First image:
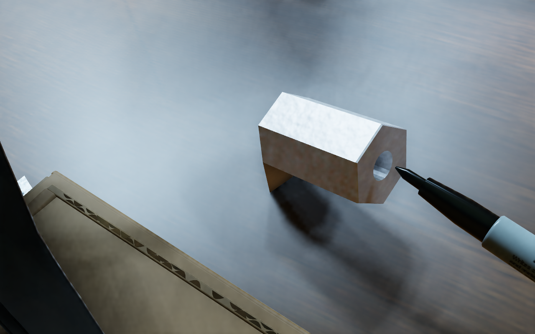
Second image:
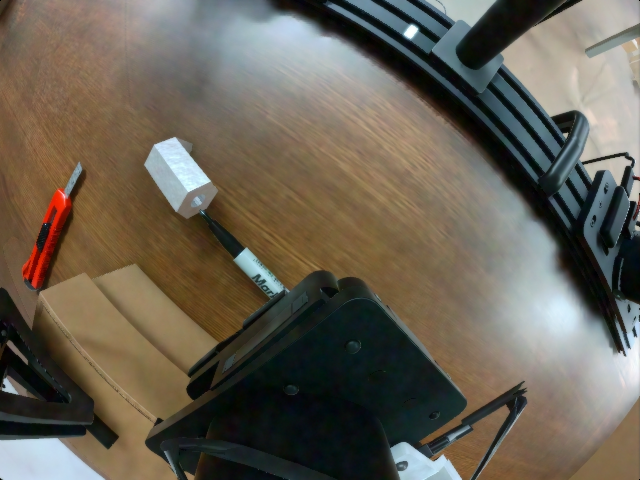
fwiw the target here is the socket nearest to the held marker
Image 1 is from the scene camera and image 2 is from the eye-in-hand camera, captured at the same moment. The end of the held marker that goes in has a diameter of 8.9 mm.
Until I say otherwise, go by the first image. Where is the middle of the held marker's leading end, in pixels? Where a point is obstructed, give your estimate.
(395, 167)

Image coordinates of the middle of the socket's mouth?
(383, 165)

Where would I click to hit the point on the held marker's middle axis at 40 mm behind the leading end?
(507, 240)

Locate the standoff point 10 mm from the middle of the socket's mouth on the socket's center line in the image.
(408, 175)

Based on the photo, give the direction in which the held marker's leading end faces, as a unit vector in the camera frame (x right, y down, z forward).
[-0.72, -0.53, 0.45]

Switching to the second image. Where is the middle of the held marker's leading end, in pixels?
(199, 209)

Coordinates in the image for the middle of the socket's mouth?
(198, 200)

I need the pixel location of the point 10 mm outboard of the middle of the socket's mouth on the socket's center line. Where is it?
(207, 212)

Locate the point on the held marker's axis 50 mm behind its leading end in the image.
(257, 272)

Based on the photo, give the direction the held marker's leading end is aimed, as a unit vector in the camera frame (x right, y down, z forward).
[-0.66, -0.73, -0.19]

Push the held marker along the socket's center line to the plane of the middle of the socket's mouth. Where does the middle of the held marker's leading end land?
(193, 201)

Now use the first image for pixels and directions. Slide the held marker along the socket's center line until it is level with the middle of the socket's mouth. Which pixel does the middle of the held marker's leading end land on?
(379, 161)

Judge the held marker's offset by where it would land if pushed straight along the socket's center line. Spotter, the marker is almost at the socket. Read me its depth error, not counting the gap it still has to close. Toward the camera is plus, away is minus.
+3.5 mm

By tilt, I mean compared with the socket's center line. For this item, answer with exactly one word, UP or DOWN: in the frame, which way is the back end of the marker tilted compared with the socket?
DOWN

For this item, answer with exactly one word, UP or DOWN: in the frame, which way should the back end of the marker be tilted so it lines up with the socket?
UP

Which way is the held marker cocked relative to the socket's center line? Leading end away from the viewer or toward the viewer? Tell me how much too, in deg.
Toward, 12.0°

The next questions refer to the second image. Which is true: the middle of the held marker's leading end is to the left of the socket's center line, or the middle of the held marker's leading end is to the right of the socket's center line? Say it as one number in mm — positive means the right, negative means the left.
-2.4
